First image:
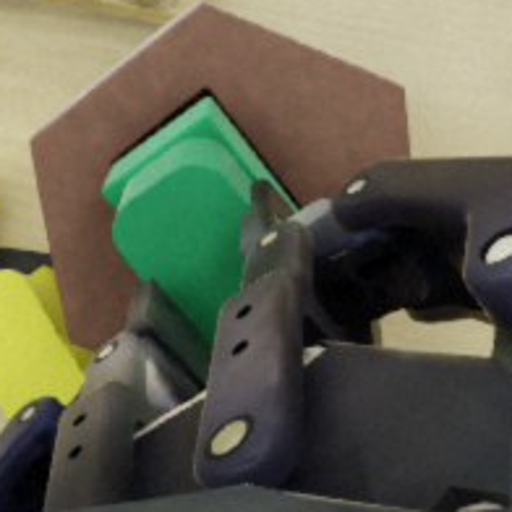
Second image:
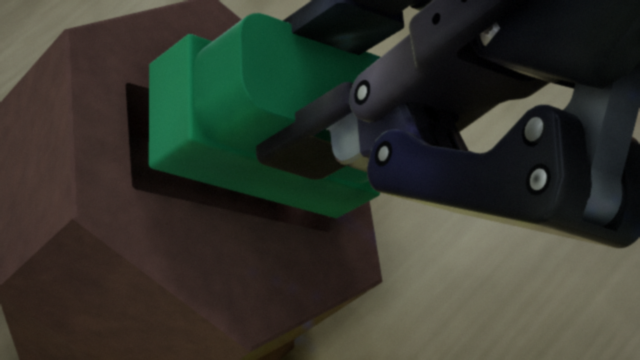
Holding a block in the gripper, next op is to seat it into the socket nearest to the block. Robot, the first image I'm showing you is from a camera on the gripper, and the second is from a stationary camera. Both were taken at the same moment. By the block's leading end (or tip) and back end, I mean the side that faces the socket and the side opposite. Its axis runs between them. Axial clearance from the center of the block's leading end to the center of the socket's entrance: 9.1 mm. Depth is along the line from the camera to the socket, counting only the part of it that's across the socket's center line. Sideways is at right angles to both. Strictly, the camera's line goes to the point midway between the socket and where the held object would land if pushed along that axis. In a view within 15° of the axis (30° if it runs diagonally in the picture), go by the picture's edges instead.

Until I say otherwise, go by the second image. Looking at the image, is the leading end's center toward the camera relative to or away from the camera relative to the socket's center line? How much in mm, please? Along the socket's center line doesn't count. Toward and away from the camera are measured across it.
Toward, 0.2 mm

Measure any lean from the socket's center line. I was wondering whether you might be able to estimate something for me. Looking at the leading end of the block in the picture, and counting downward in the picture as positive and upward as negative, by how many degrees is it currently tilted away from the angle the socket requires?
-5°

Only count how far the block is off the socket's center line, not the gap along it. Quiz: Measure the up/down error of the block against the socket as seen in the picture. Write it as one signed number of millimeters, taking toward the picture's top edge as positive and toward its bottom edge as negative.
+0.6 mm

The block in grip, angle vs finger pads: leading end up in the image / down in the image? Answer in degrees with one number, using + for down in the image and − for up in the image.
0
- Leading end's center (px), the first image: [234, 227]
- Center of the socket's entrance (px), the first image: [232, 219]
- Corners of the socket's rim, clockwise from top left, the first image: [106, 164], [206, 85], [352, 271], [257, 342]
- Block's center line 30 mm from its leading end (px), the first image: [236, 277]
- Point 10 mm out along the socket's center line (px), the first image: [235, 230]
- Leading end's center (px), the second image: [246, 142]
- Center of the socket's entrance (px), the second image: [230, 159]
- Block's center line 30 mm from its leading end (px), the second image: [314, 99]
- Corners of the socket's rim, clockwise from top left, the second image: [125, 81], [316, 134], [330, 233], [132, 188]
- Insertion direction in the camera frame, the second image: [-0.59, 0.45, 0.67]
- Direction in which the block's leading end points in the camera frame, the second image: [-0.62, 0.35, 0.70]
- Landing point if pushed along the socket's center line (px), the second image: [228, 158]
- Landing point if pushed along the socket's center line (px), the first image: [232, 217]
